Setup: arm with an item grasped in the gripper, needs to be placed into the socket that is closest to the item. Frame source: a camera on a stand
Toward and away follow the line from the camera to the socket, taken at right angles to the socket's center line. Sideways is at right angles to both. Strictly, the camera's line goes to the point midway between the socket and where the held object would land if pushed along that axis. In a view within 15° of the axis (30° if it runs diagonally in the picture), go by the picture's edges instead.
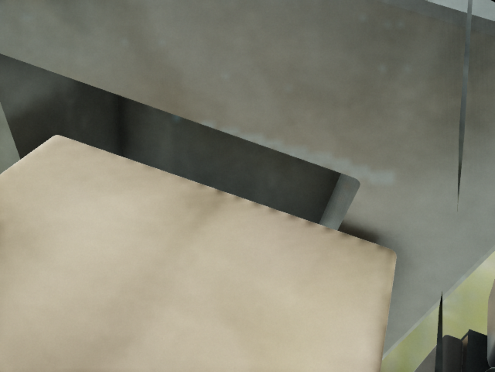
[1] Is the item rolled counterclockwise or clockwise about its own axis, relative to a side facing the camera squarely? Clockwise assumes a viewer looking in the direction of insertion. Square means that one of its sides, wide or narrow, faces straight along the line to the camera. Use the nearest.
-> counterclockwise
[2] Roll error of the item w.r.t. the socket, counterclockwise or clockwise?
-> counterclockwise
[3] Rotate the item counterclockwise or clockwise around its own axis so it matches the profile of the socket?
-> clockwise
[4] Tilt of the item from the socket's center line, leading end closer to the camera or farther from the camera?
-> farther
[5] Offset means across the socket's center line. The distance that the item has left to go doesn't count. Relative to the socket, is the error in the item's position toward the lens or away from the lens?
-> Away from the lens
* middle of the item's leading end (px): (200, 299)
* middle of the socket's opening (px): (162, 226)
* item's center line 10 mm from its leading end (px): (178, 339)
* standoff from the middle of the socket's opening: 7.2 mm
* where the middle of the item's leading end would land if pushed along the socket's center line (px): (214, 270)
